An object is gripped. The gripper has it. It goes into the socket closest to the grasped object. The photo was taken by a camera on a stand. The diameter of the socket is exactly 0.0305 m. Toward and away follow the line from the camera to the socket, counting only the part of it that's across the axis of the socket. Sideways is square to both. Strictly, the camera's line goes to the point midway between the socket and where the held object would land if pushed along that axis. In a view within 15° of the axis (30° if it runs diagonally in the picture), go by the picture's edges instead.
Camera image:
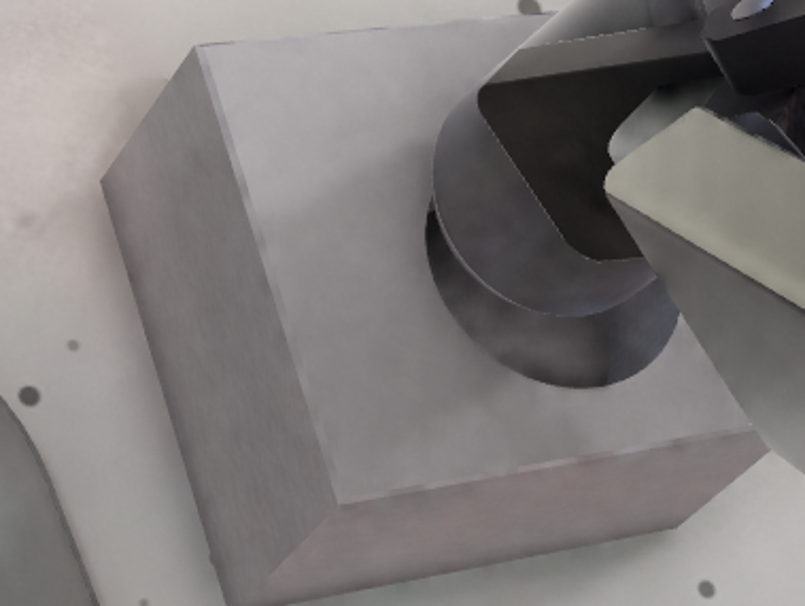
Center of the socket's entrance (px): [556, 258]
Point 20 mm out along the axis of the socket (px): [636, 176]
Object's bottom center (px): [532, 207]
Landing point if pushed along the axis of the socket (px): [522, 218]
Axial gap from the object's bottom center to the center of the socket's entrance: 2.8 mm
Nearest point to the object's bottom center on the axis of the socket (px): [566, 247]
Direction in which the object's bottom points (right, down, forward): [-0.49, 0.37, 0.79]
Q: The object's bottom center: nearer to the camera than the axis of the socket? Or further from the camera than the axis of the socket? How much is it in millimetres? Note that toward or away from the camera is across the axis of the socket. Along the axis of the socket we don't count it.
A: Further, 0.8 mm
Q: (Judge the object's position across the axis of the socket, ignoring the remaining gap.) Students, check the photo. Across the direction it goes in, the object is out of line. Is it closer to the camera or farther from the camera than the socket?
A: Farther
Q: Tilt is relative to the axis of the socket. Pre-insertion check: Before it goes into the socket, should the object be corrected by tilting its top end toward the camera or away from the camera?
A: Its top end should be tilted 2° away from the camera.
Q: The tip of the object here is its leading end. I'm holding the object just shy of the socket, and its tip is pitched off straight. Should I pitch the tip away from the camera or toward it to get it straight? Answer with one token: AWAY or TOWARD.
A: TOWARD
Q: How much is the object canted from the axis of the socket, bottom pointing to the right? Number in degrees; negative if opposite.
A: -5
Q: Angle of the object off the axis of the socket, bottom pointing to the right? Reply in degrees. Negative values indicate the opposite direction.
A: -5
